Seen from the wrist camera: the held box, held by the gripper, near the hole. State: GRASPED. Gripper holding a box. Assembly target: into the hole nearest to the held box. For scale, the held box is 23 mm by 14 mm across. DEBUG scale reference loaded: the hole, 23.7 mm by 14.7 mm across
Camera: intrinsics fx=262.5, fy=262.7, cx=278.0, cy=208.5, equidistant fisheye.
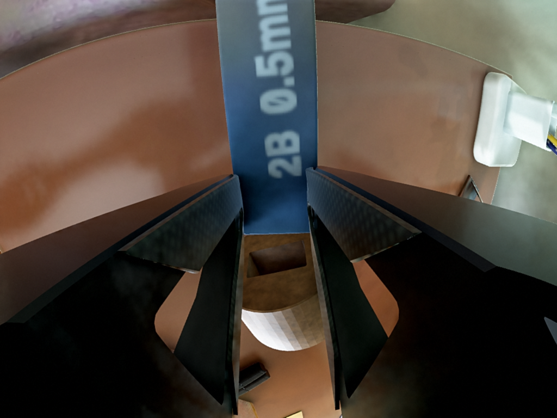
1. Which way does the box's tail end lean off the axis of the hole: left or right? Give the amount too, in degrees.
right, 14.1°
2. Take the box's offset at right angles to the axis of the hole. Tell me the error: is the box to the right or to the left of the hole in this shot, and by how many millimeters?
To the right, 6.1 millimeters
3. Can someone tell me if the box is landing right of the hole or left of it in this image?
It's landing right of it.
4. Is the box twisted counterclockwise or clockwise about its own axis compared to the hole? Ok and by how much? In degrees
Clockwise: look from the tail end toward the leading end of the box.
clockwise, 0.7°
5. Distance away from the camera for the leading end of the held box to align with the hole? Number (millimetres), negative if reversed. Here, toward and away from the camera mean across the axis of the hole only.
+6.0
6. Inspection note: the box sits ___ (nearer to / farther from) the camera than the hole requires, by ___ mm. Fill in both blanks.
Nearer to, 6.0 mm
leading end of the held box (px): (279, 222)
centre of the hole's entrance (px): (275, 258)
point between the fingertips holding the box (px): (276, 194)
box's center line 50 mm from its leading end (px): (269, 61)
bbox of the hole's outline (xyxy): [246, 239, 306, 278]
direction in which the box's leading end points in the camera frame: [0.05, 0.85, 0.52]
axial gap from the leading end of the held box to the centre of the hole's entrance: 19.9 mm
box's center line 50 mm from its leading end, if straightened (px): (222, 71)
